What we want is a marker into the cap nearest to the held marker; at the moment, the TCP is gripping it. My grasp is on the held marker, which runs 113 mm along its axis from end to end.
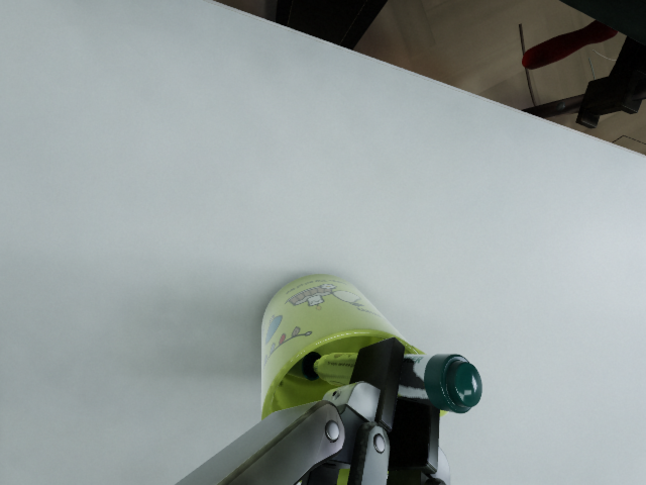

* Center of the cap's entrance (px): (313, 365)
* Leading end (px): (314, 366)
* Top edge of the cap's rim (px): (314, 353)
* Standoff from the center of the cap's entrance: 5.6 mm
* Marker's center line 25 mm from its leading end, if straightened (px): (338, 368)
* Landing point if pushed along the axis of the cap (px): (309, 365)
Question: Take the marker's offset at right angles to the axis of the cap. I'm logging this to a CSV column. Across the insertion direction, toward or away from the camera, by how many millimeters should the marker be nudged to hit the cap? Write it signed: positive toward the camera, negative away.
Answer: -2.8
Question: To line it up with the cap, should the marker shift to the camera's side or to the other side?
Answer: the other side
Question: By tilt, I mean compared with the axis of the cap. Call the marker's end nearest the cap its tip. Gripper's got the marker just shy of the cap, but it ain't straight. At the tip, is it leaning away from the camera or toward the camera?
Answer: Away
